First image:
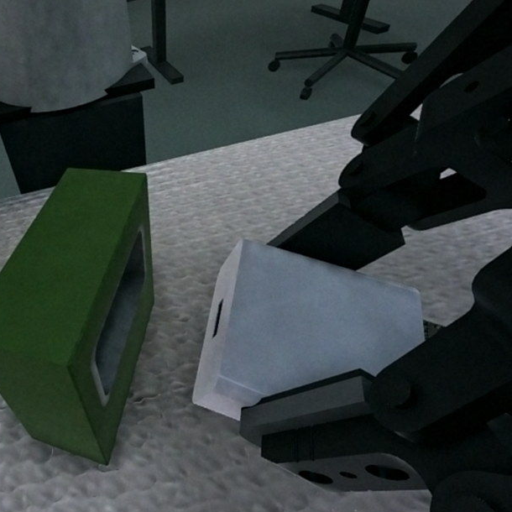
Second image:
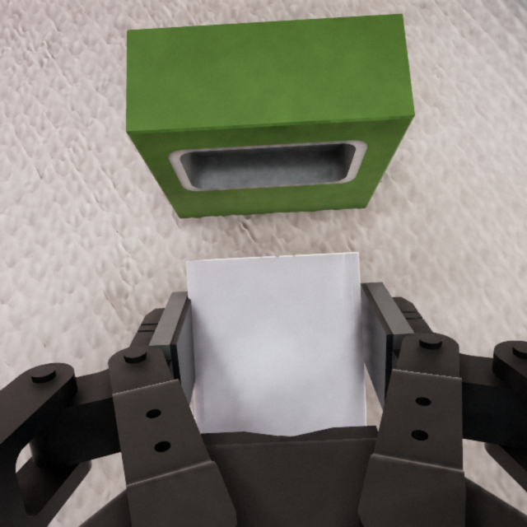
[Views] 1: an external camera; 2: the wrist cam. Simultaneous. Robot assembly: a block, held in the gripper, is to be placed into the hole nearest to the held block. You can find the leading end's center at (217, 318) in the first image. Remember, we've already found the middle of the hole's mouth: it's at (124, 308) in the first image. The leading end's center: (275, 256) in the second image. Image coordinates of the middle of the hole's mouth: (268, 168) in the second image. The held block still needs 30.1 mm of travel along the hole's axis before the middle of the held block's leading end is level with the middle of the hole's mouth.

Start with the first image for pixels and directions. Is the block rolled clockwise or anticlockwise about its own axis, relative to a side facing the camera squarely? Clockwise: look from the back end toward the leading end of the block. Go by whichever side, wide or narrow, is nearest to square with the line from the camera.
clockwise

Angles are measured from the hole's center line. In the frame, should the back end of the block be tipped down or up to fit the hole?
up

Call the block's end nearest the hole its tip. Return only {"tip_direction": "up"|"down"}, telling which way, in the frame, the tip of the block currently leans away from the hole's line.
{"tip_direction": "up"}

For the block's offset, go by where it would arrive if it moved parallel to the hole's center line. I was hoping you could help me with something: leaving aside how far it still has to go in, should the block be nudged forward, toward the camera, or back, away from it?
back

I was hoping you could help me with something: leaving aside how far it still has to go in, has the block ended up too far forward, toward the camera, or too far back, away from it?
forward

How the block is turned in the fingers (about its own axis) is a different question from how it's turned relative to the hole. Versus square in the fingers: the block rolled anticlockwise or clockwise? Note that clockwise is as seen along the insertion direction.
anticlockwise

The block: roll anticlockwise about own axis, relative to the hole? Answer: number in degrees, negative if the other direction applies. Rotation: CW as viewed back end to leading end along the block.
10

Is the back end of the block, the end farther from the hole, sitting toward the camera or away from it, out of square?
Away from it

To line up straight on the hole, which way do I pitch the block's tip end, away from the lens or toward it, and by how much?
Away from the lens, 12°
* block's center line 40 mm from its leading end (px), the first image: (356, 364)
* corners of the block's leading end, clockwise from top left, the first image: (244, 232), (216, 388), (190, 405), (218, 271)
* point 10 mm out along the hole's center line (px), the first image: (153, 314)
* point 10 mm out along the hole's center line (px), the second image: (269, 197)
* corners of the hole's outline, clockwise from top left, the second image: (176, 152), (358, 142), (345, 181), (193, 189)
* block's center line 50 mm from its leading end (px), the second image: (283, 421)
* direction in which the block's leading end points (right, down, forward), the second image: [-0.05, -1.00, -0.03]
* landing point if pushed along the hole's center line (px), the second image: (269, 162)
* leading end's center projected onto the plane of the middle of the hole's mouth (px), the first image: (124, 300)

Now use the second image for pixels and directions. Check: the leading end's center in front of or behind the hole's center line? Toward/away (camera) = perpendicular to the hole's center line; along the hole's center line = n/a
in front

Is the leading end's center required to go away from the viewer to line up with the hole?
yes

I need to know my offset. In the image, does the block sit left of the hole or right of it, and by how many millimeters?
Right of it, 1 mm

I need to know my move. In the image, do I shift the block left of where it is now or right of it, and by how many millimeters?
Left of it, 1 mm
